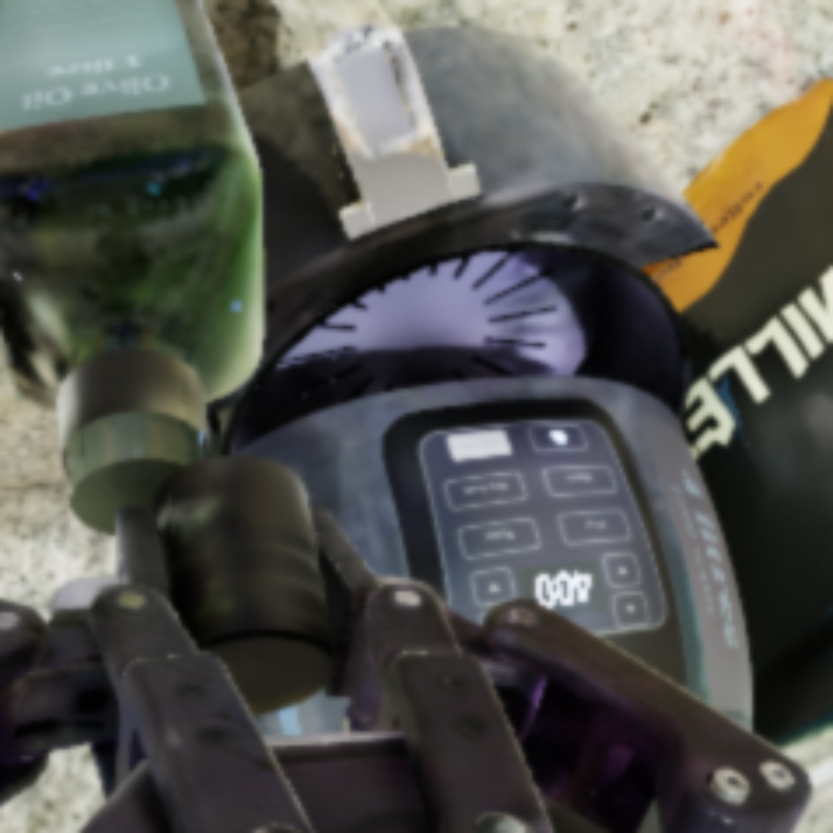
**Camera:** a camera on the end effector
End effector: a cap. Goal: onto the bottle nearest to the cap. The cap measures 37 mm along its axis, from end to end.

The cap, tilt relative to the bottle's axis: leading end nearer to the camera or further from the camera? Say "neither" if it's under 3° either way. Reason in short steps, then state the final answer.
If it were straight, the cap would be seen about 57° from end-on
It's seen about 52° from end-on
Its tail end leans 57 - 52 = 5° nearer to the camera, so its leading end points further from the camera
Answer: Further

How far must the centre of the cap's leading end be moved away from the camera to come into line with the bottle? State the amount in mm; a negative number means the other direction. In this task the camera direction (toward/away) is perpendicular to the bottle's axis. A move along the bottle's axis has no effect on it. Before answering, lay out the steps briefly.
Leading end at [228, 508], bottle at [139, 500]
Gap along the axis ≈ 4.5 mm
Pushed straight on, it lands at [225, 489]
Its miss has a component of 1.6 px nearer to the camera
Scale that way ≈ 2.87 px/mm
Offset = 1.6 / 2.87 = 0.6 mm
Answer: 0.6

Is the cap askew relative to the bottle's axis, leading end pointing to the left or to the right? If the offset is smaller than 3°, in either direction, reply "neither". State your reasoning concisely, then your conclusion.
Leading end at [228, 508]
30 mm back along its center line: [245, 643]
If it were straight, that would be at [246, 650]
The difference has a component of 1.8 px to the left
At about 5.68 px/mm, that's 1.8 / 5.68 = 0.3 mm
Its tail end leans asin(0.3 / 30) = 1° that way, so its leading end points to the right
Answer: neither

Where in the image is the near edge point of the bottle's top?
[131, 459]

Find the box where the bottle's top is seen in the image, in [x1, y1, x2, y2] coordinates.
[69, 458, 208, 537]

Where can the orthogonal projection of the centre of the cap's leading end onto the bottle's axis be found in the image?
[140, 519]
